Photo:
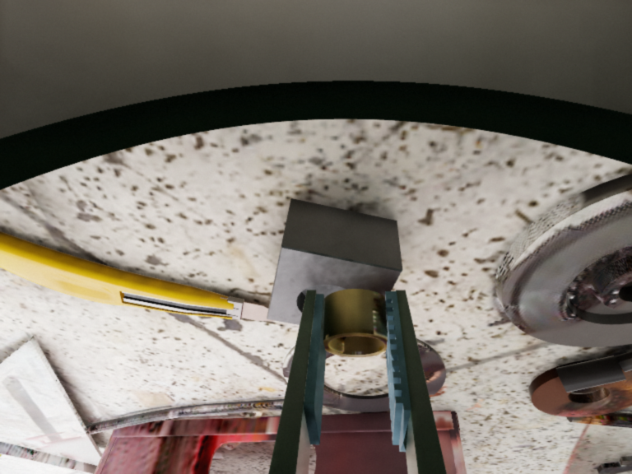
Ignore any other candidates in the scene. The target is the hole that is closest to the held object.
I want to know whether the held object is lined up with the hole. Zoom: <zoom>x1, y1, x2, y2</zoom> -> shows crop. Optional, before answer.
<zoom>270, 190, 460, 380</zoom>
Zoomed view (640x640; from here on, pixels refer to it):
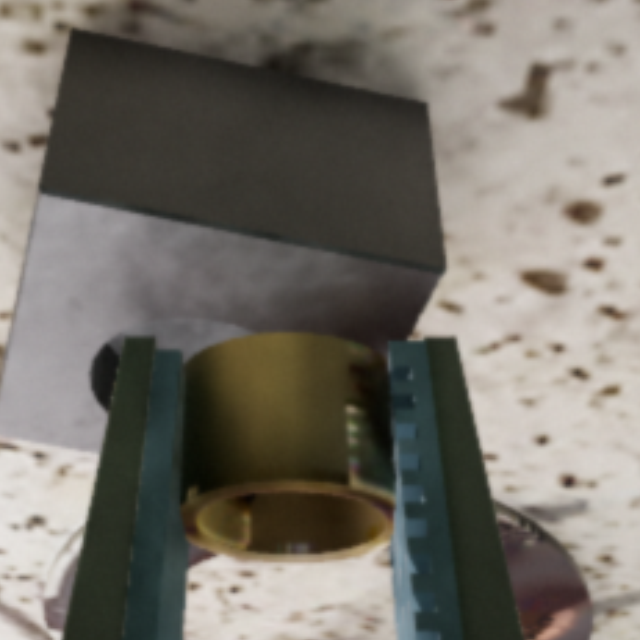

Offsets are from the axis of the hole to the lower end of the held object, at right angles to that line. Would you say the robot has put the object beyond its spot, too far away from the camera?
No

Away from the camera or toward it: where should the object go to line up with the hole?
Away from it

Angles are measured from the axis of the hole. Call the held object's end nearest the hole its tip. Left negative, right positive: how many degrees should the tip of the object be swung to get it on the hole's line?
2°

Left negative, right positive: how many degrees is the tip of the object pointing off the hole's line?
-2°

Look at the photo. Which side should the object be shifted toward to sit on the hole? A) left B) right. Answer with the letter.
A

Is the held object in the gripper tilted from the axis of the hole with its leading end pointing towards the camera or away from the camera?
Towards

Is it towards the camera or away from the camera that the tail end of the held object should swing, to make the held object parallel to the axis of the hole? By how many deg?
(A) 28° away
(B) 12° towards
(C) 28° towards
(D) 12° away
B

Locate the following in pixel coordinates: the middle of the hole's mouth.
[194, 385]

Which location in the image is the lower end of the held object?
[288, 383]

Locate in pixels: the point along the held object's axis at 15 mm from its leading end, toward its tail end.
[290, 506]

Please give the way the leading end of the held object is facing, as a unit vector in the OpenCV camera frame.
[0.05, -0.81, 0.58]

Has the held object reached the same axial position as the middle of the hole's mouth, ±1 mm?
No

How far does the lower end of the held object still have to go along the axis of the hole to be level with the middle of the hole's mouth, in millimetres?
9.4 mm

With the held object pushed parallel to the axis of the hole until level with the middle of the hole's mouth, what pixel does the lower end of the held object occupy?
[288, 322]
